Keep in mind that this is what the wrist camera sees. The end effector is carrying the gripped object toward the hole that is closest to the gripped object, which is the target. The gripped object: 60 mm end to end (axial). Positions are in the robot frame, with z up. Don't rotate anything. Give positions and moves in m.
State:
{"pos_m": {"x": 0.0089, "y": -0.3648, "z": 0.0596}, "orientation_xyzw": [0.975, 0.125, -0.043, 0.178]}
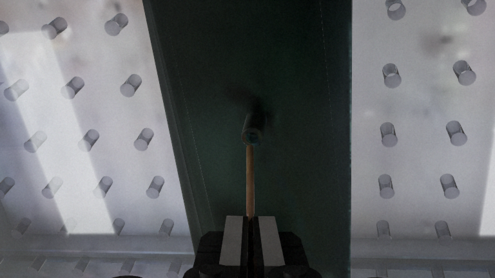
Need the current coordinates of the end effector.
{"x": 0.0089, "y": -0.3648, "z": 0.0596}
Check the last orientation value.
[0.975, 0.125, -0.043, 0.178]
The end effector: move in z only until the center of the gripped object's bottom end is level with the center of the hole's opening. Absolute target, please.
{"x": 0.0089, "y": -0.3648, "z": 0.0535}
